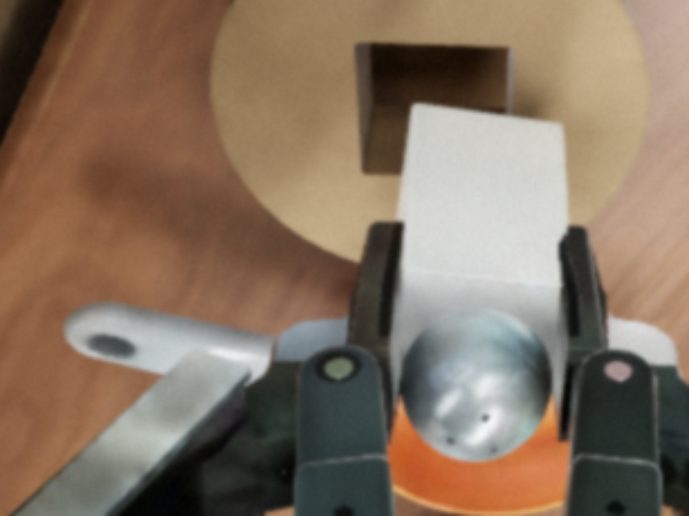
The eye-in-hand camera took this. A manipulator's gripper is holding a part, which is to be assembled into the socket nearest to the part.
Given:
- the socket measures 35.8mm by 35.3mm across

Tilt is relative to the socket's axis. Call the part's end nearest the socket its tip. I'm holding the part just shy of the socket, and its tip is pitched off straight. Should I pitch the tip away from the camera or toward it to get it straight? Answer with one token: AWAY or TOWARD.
TOWARD
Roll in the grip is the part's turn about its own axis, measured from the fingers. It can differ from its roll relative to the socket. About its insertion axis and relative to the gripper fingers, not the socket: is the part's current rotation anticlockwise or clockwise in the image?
clockwise
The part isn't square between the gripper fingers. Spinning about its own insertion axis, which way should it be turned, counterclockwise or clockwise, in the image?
counterclockwise
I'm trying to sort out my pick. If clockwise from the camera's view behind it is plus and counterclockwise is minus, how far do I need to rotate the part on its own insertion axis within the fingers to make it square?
-6.7°
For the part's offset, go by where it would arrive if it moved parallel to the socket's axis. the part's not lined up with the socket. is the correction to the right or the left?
to the left
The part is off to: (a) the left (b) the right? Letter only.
b
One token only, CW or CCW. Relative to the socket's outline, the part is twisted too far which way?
CW
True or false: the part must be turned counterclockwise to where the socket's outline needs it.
True
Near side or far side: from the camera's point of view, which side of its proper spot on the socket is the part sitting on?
Far side
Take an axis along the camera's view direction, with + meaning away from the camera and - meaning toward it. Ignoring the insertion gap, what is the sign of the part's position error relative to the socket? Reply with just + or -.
+
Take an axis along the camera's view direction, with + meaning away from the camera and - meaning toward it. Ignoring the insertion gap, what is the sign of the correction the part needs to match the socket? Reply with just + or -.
-
